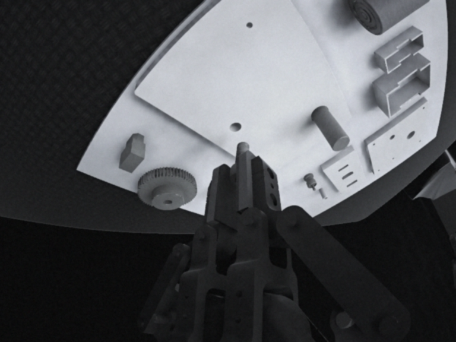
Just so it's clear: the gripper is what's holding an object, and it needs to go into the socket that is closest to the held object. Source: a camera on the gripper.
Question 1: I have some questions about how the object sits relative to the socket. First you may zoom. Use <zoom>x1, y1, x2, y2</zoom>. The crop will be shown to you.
<zoom>190, 60, 290, 160</zoom>
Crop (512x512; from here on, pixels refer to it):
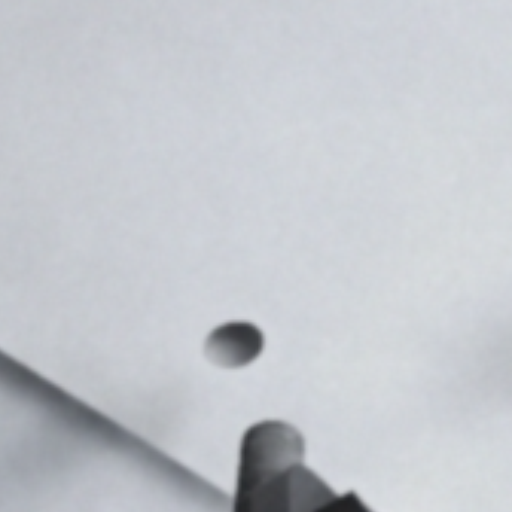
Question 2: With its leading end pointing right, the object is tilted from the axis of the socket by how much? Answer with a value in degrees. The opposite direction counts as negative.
16
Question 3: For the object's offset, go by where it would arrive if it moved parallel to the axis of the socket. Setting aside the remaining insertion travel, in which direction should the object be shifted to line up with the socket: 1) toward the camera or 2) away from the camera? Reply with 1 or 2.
2
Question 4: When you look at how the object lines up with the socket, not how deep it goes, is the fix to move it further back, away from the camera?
Yes
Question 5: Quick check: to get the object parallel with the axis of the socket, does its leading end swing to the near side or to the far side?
Near side
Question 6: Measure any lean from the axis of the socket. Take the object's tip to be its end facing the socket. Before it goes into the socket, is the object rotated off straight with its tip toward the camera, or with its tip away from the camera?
It's rotated with its tip away from the camera.
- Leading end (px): [273, 442]
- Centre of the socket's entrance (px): [233, 346]
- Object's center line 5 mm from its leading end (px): [270, 470]
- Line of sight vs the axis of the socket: 43°
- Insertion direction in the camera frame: [-0.19, -0.78, 0.60]
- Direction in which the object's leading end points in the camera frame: [0.11, -0.76, 0.64]
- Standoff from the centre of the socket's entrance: 25.3 mm
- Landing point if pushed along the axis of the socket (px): [230, 317]
